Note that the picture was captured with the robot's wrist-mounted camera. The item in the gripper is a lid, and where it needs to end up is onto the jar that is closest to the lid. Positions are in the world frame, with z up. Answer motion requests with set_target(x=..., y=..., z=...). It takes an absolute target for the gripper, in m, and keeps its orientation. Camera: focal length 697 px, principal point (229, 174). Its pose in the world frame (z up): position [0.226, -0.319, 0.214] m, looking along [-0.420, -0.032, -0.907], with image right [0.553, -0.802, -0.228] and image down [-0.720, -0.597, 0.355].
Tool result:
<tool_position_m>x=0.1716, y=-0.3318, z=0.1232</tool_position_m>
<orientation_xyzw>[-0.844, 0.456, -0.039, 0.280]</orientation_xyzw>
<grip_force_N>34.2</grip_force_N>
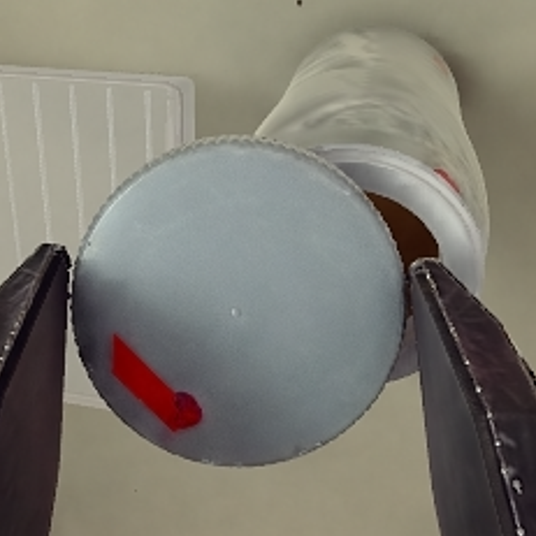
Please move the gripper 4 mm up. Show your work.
Now at x=0.1716, y=-0.3318, z=0.1232
Move by x=0.0000, y=0.0000, z=0.0040
x: 0.1716 + 0.0000 = 0.1716
y: -0.3318 + 0.0000 = -0.3318
z: 0.1232 + 0.0040 = 0.1272
Answer: set_target(x=0.1716, y=-0.3318, z=0.1272)
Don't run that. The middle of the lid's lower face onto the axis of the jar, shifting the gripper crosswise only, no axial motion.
set_target(x=0.1793, y=-0.3456, z=0.1232)
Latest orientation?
[-0.844, 0.456, -0.039, 0.280]
